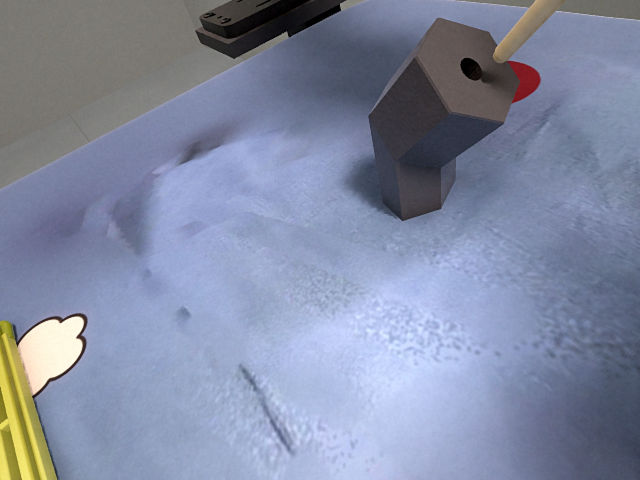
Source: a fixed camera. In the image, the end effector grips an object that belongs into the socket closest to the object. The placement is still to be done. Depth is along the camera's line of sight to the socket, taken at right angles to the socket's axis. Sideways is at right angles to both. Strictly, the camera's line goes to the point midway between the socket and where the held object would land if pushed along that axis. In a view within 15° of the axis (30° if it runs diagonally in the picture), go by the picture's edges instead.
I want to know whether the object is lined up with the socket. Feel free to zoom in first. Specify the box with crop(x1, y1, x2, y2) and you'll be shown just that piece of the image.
crop(450, 0, 560, 110)
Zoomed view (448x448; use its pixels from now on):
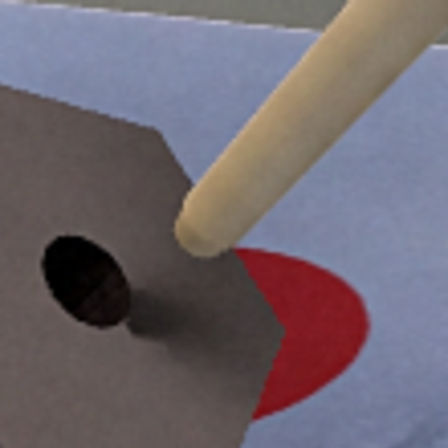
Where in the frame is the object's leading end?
x=195, y=238
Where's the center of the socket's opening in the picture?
x=87, y=281
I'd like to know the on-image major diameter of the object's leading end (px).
69 px
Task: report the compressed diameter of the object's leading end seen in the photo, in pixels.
42 px
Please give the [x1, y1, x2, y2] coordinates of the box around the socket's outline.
[42, 235, 131, 328]
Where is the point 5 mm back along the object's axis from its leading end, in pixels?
x=260, y=167
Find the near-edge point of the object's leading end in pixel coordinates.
x=180, y=253
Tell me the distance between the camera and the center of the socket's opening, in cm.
10.7 cm
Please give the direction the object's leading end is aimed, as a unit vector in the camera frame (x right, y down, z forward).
[-0.27, 0.33, 0.91]
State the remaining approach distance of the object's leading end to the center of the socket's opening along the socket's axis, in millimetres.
5.6 mm
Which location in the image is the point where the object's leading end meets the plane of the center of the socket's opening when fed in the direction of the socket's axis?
x=126, y=302
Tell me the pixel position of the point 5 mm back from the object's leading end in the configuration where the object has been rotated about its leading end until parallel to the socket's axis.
x=265, y=174
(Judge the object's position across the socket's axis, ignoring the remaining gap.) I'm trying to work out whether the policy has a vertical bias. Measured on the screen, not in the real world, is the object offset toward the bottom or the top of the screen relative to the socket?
Bottom
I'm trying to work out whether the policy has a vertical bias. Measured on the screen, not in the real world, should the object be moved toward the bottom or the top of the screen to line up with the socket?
Top
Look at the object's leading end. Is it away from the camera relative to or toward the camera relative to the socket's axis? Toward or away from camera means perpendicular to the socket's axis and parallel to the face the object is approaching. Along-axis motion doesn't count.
Away
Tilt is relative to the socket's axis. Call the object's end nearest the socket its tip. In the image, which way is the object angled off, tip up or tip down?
Tip down
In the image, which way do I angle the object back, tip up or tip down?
Tip up
